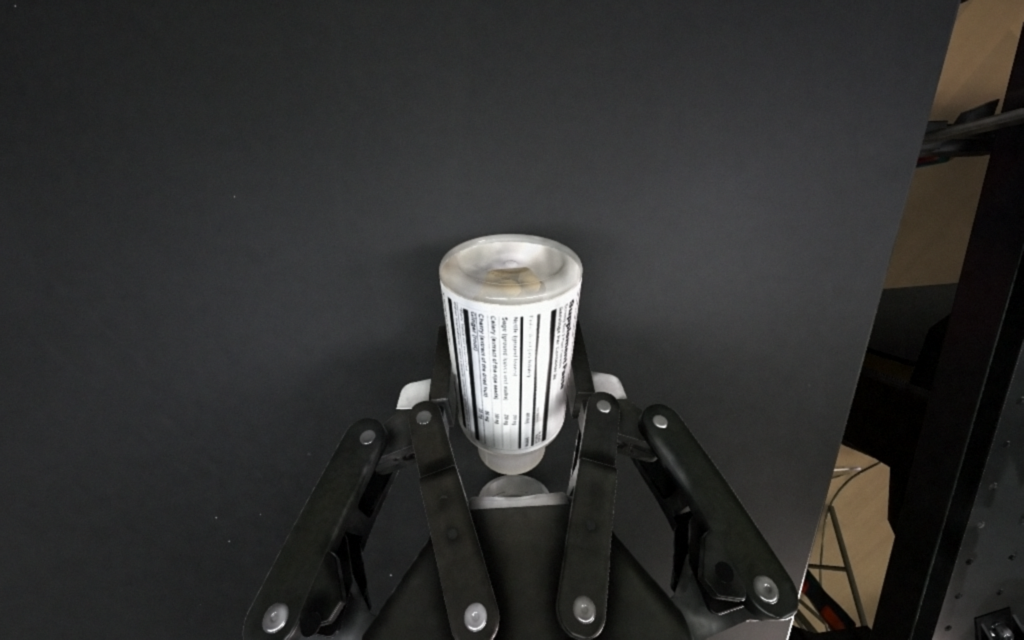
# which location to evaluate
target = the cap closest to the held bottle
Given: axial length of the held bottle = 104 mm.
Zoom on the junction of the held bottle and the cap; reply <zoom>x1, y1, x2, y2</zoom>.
<zoom>230, 160, 660, 590</zoom>
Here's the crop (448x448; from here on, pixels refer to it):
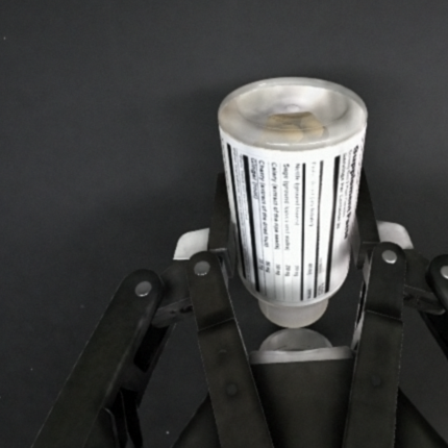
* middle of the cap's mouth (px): (296, 352)
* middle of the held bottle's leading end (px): (293, 295)
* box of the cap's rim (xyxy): [263, 330, 329, 378]
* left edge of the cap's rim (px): (263, 352)
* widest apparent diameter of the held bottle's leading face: 70 px
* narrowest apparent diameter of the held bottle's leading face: 60 px
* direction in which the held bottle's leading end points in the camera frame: [0.00, 0.82, 0.57]
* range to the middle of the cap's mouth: 21.7 cm
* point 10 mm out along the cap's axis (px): (296, 336)
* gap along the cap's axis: 36 mm
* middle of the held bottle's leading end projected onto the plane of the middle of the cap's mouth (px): (293, 356)
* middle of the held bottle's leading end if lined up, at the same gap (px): (296, 291)
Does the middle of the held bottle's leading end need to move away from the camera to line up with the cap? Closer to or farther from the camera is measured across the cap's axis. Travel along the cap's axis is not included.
yes
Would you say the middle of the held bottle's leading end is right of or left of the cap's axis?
left
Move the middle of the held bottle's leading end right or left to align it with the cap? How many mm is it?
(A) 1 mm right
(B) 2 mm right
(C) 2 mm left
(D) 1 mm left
B
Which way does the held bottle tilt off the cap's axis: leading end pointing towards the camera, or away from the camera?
away
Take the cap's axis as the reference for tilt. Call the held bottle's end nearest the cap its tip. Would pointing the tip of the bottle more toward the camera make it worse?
No
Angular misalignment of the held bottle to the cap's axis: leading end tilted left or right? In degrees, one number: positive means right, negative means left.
0
